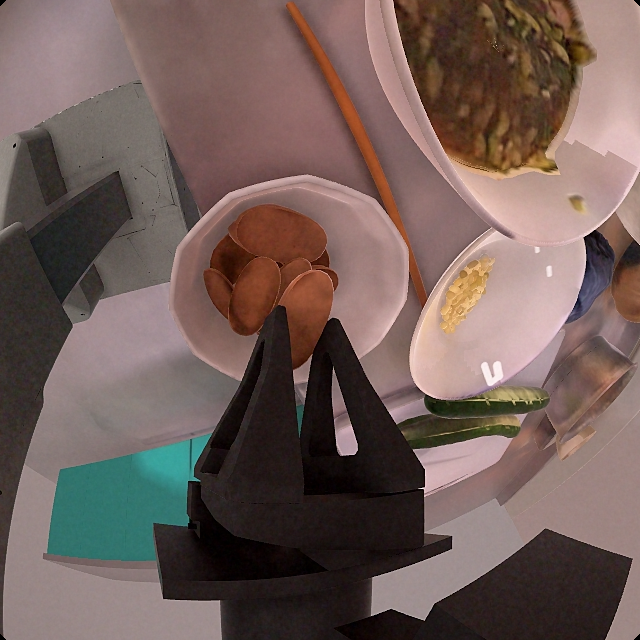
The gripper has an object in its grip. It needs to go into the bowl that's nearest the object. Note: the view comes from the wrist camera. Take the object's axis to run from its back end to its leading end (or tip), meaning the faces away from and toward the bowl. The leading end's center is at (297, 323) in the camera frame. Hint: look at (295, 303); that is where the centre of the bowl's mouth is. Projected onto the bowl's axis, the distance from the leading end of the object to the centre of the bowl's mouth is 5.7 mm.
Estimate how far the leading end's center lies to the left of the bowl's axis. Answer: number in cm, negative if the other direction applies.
+0.17

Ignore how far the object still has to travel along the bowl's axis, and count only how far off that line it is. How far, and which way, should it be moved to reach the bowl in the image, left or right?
1.7 mm right

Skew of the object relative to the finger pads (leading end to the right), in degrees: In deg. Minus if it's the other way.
+1

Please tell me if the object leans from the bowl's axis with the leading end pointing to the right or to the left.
Left

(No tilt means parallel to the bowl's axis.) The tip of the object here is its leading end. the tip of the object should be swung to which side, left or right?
right

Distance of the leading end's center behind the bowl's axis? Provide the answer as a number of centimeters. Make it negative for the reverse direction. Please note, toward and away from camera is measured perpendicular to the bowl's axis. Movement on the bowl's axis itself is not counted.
+0.67

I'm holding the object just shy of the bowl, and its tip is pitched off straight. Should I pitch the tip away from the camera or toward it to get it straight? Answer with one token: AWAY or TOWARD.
TOWARD

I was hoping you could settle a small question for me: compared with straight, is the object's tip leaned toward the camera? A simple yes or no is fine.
No
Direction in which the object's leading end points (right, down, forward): [-0.31, -0.43, 0.85]
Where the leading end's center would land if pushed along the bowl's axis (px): (295, 315)
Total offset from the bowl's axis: 0.69 cm
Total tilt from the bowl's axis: 12 degrees
